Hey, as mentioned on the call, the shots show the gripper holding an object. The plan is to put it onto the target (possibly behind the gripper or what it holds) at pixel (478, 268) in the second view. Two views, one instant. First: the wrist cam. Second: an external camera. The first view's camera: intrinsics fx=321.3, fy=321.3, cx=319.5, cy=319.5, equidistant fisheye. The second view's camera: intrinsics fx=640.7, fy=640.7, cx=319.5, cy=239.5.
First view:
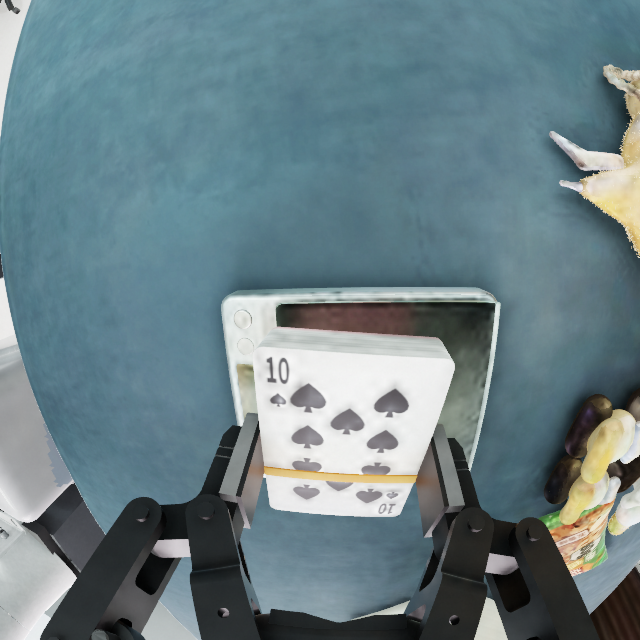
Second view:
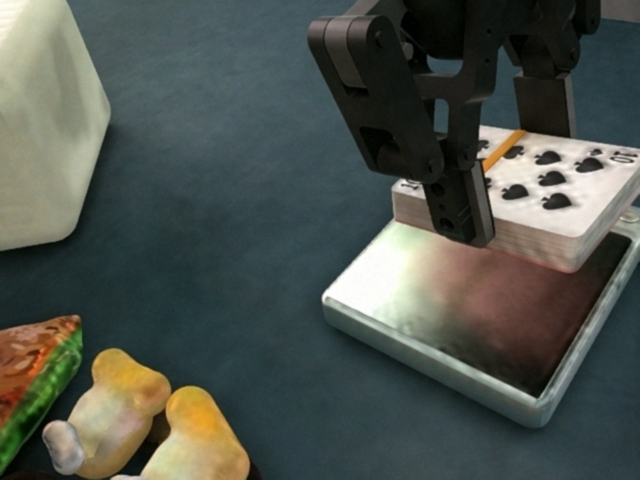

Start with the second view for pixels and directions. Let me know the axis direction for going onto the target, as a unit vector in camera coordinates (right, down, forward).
[0.14, 0.72, 0.68]
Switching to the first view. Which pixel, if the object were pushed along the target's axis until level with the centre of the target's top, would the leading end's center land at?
(347, 398)
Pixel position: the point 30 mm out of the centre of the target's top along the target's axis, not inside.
(395, 445)
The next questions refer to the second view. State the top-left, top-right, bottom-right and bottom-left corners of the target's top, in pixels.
(438, 173), (633, 238), (535, 404), (322, 297)
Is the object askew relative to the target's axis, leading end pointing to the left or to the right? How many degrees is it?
10 deg right
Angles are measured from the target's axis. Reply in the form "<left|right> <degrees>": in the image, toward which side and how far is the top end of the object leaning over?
left 10
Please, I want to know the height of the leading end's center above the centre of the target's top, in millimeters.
23.9
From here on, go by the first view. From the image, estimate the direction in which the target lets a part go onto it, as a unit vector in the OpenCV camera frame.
[0.09, -0.26, 0.96]
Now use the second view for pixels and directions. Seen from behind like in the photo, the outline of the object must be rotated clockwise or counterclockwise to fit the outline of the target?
counterclockwise
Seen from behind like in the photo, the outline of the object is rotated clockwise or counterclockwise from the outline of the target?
clockwise
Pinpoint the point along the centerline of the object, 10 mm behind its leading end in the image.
(507, 185)
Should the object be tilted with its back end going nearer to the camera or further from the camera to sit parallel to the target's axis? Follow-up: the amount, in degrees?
5 deg nearer
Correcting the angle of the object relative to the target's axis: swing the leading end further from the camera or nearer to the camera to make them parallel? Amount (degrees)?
5 deg further
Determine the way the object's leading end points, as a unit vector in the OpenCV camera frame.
[0.29, 0.77, 0.57]
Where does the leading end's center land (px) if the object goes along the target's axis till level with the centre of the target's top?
(507, 245)
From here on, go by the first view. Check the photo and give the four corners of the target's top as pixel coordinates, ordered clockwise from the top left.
(274, 304), (500, 303), (468, 476), (290, 480)
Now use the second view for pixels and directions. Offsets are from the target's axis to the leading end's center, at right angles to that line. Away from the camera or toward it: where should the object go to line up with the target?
Toward it
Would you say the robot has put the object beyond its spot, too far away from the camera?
Yes
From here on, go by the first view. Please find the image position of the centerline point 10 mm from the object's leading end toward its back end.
(346, 447)
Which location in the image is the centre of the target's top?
(388, 406)
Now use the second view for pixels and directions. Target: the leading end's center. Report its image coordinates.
(510, 204)
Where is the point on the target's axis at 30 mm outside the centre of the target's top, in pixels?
(480, 216)
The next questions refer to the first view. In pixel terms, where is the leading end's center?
(346, 428)
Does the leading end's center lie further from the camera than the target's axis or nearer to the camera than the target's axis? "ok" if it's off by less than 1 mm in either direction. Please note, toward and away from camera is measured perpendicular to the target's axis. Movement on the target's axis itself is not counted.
Nearer
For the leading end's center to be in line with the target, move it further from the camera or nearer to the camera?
Further
